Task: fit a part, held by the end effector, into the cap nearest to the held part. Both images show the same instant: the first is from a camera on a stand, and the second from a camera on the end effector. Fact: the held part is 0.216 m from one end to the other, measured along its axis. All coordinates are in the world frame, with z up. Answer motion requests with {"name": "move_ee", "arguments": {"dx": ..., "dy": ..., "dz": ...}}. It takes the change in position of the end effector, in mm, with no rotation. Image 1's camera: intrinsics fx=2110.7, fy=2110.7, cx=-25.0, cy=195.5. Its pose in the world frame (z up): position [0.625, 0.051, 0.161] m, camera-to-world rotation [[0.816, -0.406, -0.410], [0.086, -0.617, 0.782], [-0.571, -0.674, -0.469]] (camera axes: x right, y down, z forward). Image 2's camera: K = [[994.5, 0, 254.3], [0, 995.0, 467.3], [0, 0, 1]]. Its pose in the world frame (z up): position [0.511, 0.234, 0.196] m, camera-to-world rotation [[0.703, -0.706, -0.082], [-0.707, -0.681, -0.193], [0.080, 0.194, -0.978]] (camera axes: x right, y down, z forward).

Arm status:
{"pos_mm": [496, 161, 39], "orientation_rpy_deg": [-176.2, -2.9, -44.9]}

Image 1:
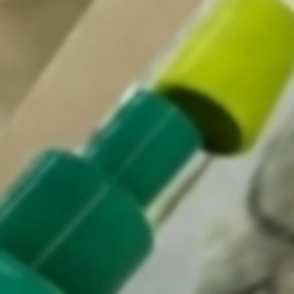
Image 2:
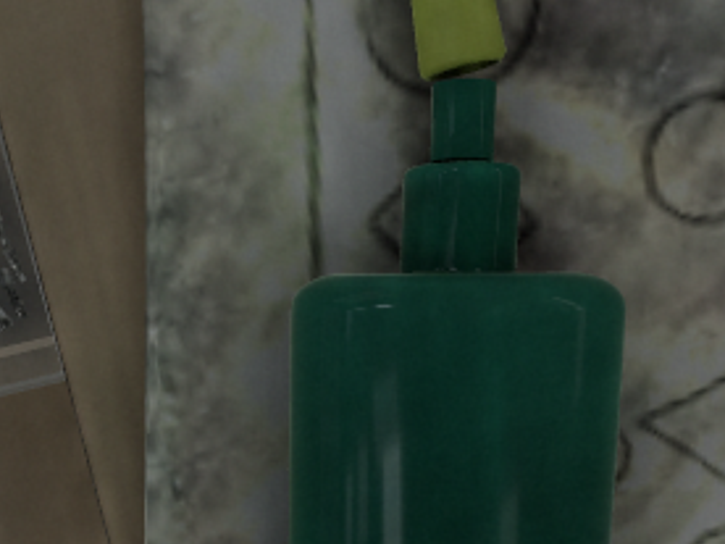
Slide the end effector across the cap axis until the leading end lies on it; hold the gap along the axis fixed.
{"name": "move_ee", "arguments": {"dx": 1, "dy": -1, "dz": -3}}
